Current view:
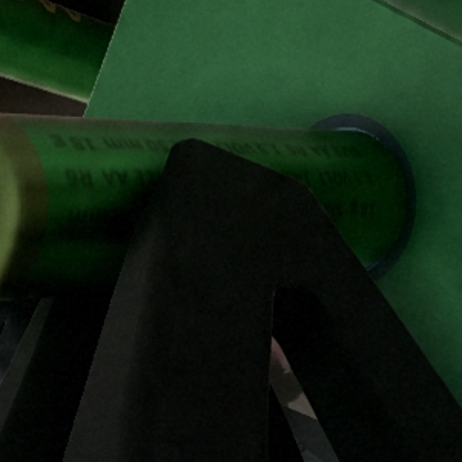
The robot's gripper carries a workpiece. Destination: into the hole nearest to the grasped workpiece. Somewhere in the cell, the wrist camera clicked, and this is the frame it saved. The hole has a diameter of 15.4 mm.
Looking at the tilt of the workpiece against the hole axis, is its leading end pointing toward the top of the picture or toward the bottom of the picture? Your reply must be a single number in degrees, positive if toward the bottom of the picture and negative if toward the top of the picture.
-2
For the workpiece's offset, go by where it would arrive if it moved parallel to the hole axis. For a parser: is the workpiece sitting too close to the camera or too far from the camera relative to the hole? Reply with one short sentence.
It is too close to the camera.
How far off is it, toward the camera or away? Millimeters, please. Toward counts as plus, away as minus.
+2 mm
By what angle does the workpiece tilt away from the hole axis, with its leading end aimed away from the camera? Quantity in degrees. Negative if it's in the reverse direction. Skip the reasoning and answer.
1
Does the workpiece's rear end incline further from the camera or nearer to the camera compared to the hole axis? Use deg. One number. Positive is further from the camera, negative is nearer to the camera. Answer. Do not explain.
-1
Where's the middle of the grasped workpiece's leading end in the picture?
[353, 199]
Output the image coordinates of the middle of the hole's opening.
[343, 201]
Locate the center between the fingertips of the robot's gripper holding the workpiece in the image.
[188, 204]
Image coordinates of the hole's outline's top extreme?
[346, 126]
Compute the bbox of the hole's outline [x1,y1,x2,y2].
[287, 127, 404, 276]
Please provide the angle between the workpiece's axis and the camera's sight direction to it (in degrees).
37
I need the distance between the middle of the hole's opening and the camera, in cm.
13.5 cm
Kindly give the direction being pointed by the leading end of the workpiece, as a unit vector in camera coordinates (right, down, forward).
[0.61, 0.04, 0.79]
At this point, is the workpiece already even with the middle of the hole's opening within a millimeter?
Yes
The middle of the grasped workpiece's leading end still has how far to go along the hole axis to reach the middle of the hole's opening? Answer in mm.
0 mm
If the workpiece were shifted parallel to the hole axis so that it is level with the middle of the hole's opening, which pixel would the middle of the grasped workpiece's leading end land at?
[355, 199]
